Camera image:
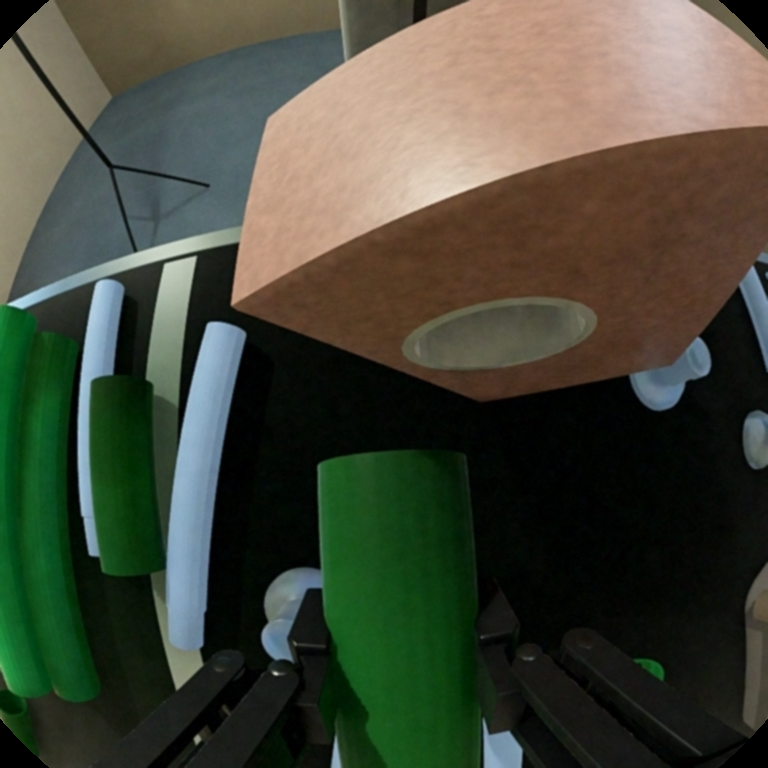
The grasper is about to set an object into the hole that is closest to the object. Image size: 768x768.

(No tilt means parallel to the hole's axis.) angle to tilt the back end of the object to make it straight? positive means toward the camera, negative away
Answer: -8°

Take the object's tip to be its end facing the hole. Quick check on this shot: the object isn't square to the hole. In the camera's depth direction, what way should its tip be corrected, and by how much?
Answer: Toward the camera, 8°

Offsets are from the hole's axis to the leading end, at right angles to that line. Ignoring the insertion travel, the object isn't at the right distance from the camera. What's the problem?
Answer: It's too far from the camera.

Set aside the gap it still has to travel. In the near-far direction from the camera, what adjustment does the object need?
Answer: Move it nearer the camera.

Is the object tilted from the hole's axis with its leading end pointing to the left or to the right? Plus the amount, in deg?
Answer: Left, 1°
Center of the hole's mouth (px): (500, 342)
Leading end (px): (392, 464)
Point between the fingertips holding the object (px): (401, 619)
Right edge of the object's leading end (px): (466, 456)
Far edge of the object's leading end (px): (403, 473)
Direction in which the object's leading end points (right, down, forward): [-0.06, -0.93, 0.37]
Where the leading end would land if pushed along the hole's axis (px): (385, 363)
